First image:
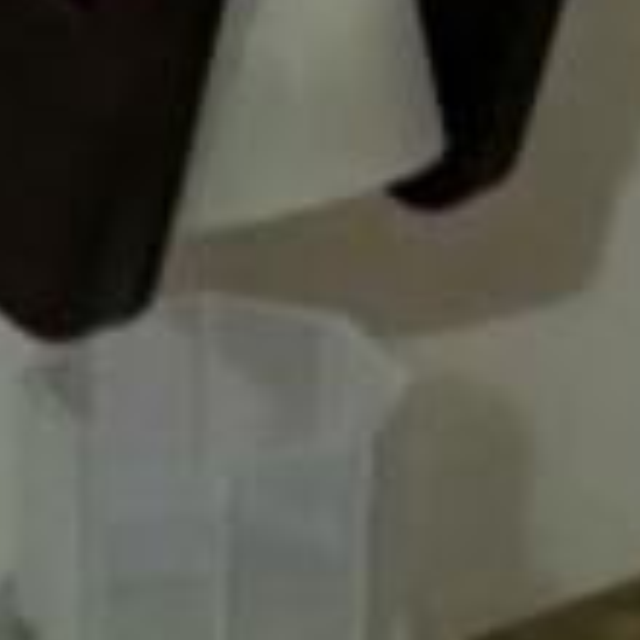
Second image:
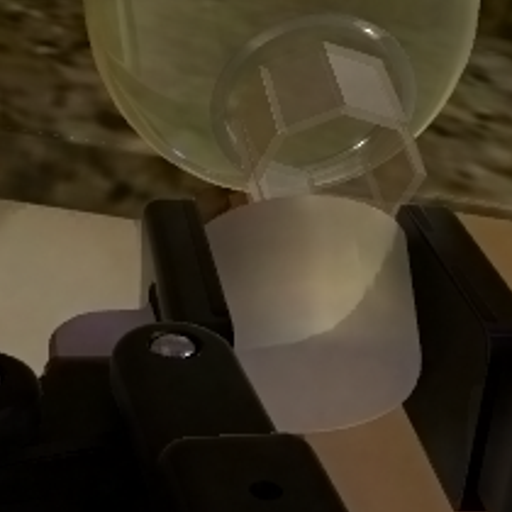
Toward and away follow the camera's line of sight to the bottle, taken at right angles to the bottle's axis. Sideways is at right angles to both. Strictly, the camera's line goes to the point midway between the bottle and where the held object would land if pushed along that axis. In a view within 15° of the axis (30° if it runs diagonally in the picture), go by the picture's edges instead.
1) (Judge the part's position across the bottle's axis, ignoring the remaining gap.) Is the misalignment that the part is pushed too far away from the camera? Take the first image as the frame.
Yes
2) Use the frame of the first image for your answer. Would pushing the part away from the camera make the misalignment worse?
Yes
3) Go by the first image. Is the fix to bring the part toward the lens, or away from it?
Toward the lens, 8.8 mm.
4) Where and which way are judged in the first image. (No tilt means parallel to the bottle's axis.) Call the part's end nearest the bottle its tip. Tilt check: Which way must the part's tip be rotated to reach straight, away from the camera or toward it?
The tip must be rotated 15° away from the camera.
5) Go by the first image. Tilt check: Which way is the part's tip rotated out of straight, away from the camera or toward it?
The tip is rotated 15° toward the camera.
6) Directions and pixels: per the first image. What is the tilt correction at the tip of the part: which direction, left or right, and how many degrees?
Left, 12°
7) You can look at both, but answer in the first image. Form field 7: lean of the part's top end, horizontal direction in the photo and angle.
Left, 12°
